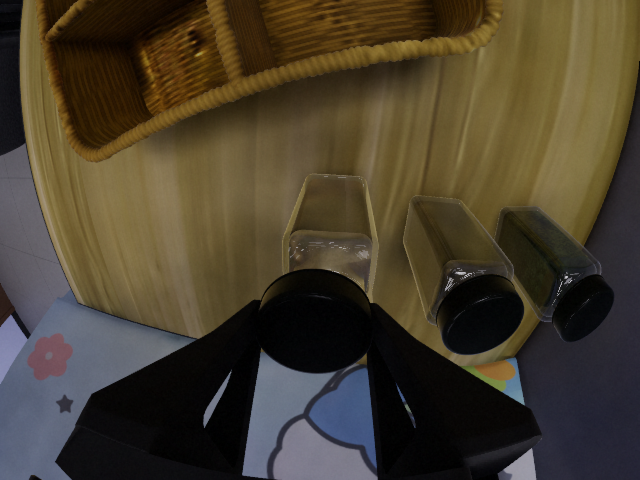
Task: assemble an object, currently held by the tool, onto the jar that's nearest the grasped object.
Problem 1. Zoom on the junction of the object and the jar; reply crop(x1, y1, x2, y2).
crop(190, 170, 400, 380)
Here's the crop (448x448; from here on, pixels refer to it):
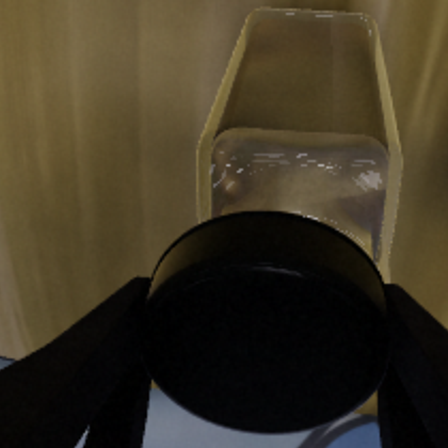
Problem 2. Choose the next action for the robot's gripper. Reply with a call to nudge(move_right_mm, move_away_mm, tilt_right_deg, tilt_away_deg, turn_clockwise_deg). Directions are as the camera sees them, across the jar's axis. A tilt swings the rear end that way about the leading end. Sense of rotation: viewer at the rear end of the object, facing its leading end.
nudge(3.8, -1.0, -1, 5, 0)
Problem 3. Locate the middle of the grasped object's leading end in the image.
(267, 310)
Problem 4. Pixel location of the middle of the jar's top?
(290, 291)
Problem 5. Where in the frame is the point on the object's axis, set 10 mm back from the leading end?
(263, 348)
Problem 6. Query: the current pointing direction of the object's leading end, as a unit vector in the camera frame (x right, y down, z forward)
[0.06, -0.44, 0.90]
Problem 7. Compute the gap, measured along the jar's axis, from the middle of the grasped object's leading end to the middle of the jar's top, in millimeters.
4
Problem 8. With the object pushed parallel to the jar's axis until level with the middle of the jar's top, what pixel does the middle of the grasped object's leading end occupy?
(269, 293)
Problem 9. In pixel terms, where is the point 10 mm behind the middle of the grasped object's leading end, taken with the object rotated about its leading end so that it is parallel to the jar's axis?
(262, 351)
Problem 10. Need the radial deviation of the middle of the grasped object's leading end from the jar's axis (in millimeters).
4
